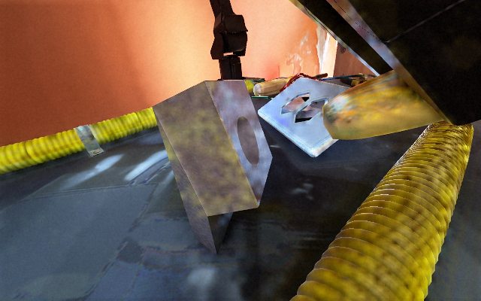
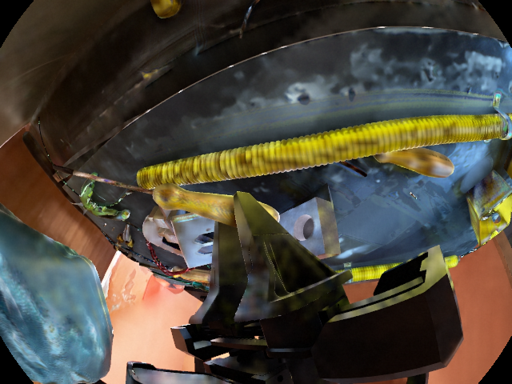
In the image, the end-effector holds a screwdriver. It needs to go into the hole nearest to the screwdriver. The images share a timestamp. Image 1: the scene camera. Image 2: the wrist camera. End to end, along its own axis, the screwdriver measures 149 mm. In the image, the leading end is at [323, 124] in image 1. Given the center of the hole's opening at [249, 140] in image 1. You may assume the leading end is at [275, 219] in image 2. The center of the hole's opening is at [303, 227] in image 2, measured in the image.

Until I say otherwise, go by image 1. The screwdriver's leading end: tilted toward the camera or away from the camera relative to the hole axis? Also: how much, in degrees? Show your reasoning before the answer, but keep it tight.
If it were straight, the screwdriver would be seen about 94° from end-on
It's seen about 94° from end-on
Its tail end leans 94 - 94 = 0°
So: 0°
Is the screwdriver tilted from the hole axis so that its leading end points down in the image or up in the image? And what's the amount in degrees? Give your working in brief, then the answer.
Leading end at [323, 124]
20 mm back along its center line: [385, 104]
If it were straight, that would be at [385, 104]
The difference has a component of 0.7 px up in the image
At about 2.96 px/mm, that's 0.7 / 2.96 = 0.2 mm
Its tail end leans asin(0.2 / 20) = 1° that way, so its leading end points down in the image
So: down, 1°
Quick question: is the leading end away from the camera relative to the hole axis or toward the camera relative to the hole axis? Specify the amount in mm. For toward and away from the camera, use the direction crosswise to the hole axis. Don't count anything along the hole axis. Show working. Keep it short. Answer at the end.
Image 1: leading end at [323, 124], hole at [249, 140]
Image 2: leading end at [275, 219], hole at [303, 227]
Let g be the gap along the axis, d the offset away from image 1's camera, and s the offset downward in image 1
s ≈ 2.6 mm
In image 1 it looks 28.5 mm out along the axis: 0.95 g + 0.31 d - 0.01 s = 28.5
In image 2 it looks 21.5 mm out along the axis: 0.67 g + 0.73 d + 0.14 s = 21.5
Solving: g = 29.4 mm, d = 2.0 mm
So: away, 2.0 mm
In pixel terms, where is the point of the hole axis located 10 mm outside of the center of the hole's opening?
[271, 133]
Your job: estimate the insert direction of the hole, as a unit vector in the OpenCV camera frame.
[-0.89, 0.27, 0.36]
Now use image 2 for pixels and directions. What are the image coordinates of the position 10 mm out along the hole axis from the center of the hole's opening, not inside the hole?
[295, 226]
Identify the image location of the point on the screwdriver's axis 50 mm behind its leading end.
[213, 207]
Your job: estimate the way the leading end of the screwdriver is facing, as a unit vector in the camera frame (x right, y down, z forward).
[0.81, 0.22, 0.55]
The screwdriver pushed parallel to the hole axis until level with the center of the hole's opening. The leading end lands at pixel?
[301, 224]
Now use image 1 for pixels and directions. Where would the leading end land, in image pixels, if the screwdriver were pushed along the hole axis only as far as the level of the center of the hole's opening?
[252, 145]
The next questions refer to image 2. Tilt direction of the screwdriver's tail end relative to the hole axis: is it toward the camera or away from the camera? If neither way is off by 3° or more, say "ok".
ok
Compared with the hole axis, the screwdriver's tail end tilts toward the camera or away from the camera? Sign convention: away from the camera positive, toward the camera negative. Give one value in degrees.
0
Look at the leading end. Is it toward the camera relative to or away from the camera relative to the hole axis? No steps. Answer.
away
